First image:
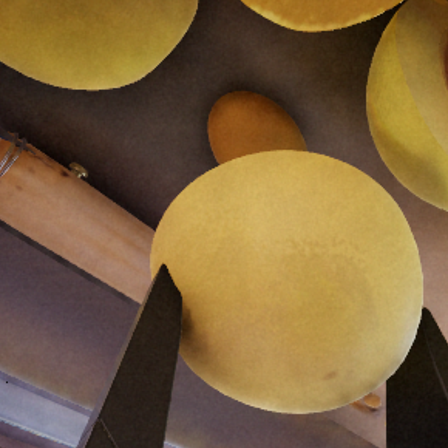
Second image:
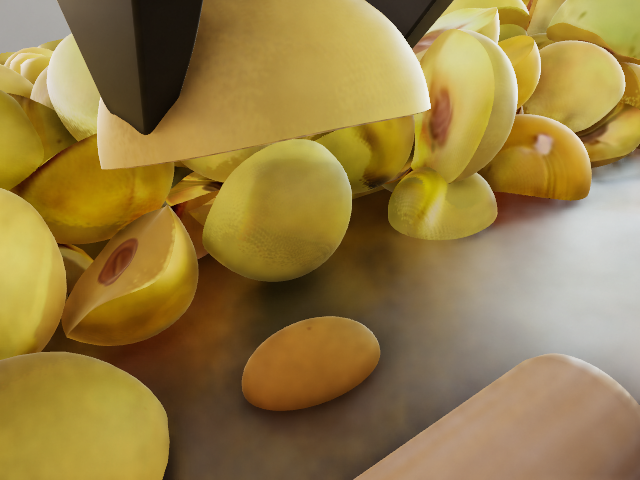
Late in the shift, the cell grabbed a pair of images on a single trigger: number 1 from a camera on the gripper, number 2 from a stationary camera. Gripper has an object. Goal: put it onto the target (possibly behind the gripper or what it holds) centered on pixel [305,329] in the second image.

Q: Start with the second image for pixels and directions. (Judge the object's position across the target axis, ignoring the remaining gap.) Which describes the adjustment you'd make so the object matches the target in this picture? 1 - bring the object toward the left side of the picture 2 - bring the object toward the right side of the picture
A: 1

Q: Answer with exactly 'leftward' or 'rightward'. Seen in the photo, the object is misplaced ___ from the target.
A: rightward

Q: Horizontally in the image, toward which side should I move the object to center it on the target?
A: The left.

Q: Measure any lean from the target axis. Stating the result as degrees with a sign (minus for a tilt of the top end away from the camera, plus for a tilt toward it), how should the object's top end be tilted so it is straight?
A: +5°
